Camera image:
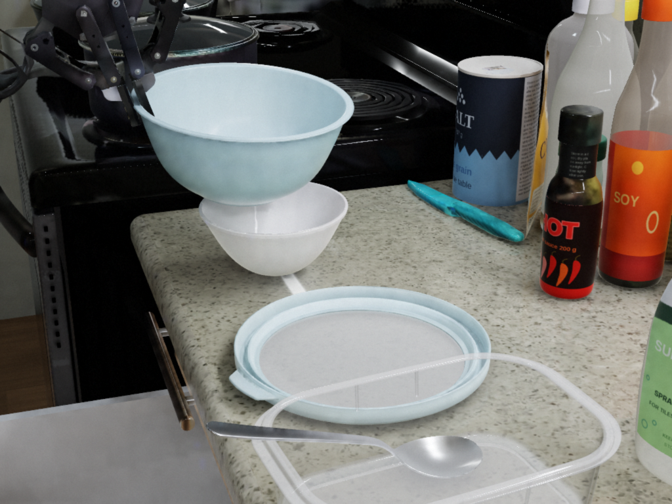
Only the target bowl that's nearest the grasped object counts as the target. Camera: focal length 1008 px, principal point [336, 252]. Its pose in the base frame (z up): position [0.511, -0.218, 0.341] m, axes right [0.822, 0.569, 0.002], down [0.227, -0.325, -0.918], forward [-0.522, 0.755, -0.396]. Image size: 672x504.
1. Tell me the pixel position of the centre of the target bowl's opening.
[273, 206]
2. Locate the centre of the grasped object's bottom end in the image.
[240, 186]
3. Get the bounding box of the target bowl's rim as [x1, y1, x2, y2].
[203, 182, 343, 233]
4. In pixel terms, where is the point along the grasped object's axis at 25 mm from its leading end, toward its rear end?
[241, 160]
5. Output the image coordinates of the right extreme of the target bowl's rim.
[344, 204]
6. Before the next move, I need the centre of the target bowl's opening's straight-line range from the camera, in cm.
87.3 cm
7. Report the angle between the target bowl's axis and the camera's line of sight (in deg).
69.3
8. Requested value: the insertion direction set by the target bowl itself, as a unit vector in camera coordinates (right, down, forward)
[0.00, 0.92, 0.40]
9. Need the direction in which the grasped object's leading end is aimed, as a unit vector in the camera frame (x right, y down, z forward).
[-0.08, 0.88, 0.47]
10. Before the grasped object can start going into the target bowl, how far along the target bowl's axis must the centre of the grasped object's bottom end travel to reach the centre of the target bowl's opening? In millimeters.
12.4 mm
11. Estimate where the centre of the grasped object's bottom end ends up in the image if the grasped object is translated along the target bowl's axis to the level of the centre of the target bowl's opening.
[240, 200]
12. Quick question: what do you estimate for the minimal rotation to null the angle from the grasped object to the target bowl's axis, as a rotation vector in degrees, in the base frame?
[-1, -6, 0]
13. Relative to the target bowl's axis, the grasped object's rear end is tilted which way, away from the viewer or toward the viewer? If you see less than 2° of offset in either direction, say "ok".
Toward
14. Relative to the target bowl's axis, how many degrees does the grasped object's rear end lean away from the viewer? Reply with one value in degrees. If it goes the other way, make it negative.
-5.1
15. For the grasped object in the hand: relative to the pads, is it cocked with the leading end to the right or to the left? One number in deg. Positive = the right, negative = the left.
-18.9
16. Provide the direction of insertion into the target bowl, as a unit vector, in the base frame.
[0.00, 0.00, -1.00]
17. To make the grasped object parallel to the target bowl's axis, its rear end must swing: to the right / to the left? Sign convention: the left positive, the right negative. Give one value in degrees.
+4.0
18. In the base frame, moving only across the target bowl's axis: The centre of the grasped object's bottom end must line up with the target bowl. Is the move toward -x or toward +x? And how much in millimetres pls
33.5 mm +x
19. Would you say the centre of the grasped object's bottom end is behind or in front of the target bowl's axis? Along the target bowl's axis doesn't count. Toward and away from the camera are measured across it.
Behind
